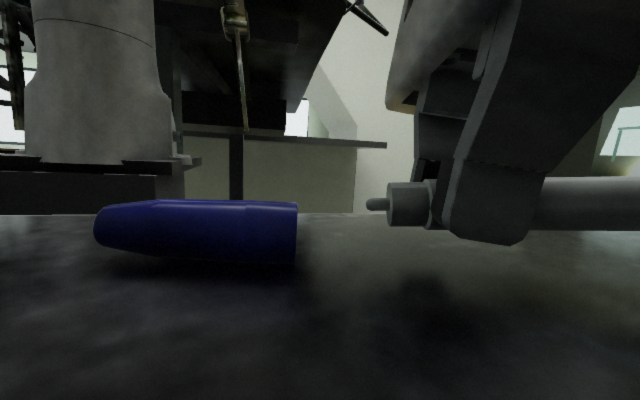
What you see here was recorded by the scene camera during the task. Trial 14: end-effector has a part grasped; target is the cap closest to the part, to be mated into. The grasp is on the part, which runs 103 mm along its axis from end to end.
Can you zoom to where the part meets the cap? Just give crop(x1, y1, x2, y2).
crop(250, 100, 470, 320)
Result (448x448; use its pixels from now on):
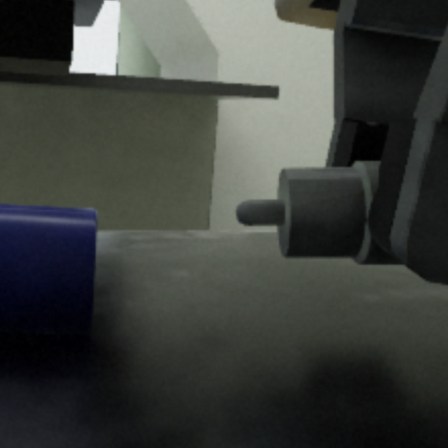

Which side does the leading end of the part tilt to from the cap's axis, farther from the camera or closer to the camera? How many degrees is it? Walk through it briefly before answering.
Leading end at (235, 213)
10 mm back along its center line: (300, 212)
If it were straight, that would be at (297, 216)
The difference has a component of 4.6 px closer to the camera
At about 2.4 px/mm, that's 4.6 / 2.4 = 1.9 mm
Its tail end leans asin(1.9 / 10) = 11° that way, so its leading end points farther from the camera
Answer: 11° farther

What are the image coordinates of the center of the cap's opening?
(94, 270)

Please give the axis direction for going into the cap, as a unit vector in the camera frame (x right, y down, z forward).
[-1.00, -0.05, -0.09]

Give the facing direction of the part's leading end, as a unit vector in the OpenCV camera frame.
[-0.99, 0.01, 0.10]

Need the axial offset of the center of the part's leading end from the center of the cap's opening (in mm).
21.5

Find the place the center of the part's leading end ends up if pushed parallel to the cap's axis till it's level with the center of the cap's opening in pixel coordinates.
(97, 206)
